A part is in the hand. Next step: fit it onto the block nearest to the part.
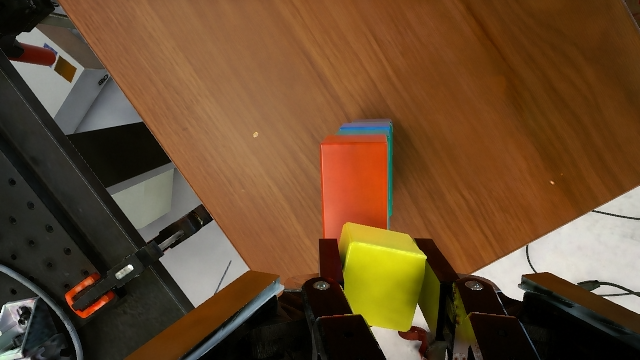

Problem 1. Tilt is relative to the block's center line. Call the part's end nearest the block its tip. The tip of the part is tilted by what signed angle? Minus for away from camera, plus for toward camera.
-6°
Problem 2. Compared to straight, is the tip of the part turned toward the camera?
No
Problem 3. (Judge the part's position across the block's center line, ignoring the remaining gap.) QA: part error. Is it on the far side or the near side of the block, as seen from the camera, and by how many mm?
Far side, 16.7 mm
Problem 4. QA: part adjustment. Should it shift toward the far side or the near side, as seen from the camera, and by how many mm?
Near side, 16.7 mm
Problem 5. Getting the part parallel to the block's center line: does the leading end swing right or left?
Right
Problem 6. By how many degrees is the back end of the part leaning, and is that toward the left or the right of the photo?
9°, toward the right.
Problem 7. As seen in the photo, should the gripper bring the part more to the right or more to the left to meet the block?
It should bring it more to the left.
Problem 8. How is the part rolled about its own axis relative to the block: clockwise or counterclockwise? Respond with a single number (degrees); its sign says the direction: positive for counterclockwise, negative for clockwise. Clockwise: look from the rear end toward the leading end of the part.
-15
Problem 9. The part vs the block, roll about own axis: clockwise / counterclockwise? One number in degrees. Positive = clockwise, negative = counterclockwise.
+15
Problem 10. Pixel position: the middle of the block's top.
(354, 209)
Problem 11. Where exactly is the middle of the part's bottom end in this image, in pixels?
(369, 260)
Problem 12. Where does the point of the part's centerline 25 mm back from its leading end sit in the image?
(379, 283)
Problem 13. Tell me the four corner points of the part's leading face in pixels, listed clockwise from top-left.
(344, 219), (411, 234), (394, 299), (328, 286)
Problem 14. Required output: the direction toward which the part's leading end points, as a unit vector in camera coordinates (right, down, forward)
[-0.02, -0.14, 0.99]
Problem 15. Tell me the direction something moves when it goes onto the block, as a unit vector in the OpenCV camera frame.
[0.13, -0.22, 0.97]
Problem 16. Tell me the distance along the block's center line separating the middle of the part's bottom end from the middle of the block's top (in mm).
14.3 mm
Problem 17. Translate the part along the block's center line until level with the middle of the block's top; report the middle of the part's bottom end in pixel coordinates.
(370, 247)
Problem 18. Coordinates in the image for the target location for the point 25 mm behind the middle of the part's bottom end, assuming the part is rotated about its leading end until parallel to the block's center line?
(368, 288)
